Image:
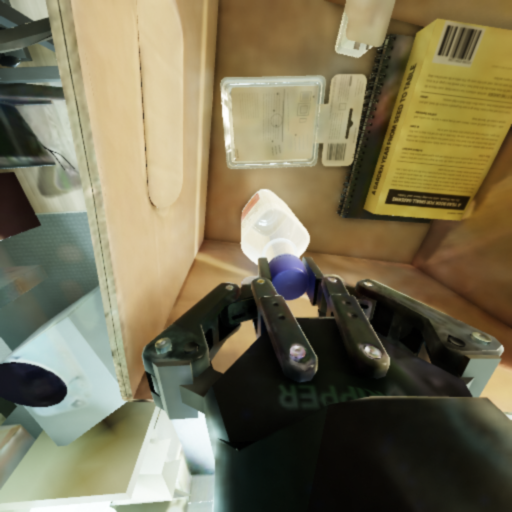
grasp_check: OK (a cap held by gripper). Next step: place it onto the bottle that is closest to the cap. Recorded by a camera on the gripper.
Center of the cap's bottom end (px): [284, 269]
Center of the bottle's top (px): [283, 264]
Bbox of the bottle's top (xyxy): [269, 252, 296, 276]
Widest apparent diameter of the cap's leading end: 37 px
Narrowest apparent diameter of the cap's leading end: 32 px
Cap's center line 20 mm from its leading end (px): [288, 283]
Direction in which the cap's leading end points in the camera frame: [-0.03, -0.45, 0.89]
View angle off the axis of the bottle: 30°
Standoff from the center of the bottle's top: 12.9 mm
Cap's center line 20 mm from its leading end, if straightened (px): [289, 283]
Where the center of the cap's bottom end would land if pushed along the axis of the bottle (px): [282, 261]
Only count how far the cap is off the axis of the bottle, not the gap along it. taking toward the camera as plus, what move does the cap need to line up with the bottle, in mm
-3.0 mm
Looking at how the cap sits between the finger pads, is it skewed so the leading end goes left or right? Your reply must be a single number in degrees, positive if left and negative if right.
0
